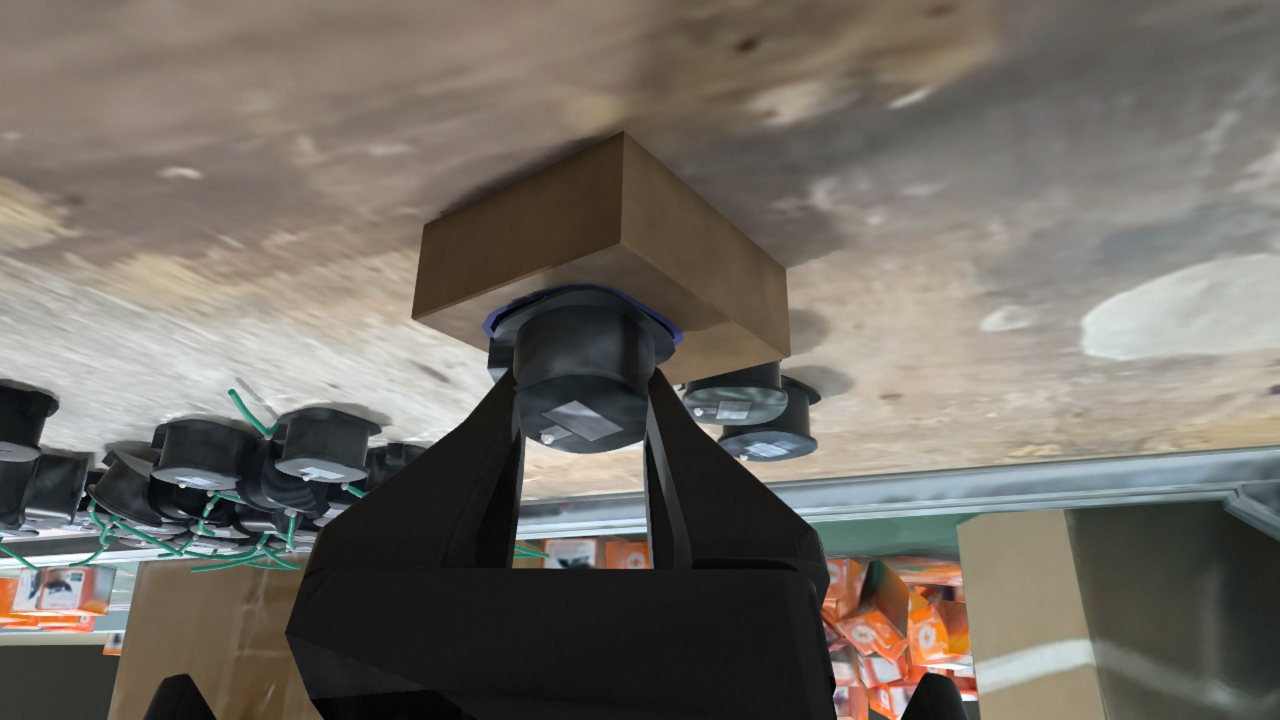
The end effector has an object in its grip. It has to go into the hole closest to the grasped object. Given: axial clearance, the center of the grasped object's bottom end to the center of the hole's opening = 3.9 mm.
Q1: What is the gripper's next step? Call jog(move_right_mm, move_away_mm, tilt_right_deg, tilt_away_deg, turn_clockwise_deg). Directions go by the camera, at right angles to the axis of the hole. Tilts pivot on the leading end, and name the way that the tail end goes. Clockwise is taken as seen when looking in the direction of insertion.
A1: jog(-0.2, 3.8, -1, 9, 0)
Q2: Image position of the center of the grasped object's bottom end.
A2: (580, 340)
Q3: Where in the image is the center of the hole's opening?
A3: (579, 332)
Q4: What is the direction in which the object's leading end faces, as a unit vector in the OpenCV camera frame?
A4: [-0.01, -0.86, 0.52]
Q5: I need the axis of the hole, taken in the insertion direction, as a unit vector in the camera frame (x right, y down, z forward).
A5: [0.02, -0.92, 0.39]
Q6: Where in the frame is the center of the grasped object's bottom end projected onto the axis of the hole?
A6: (578, 347)
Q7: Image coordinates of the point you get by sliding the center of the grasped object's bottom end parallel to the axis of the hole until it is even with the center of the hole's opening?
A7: (580, 325)
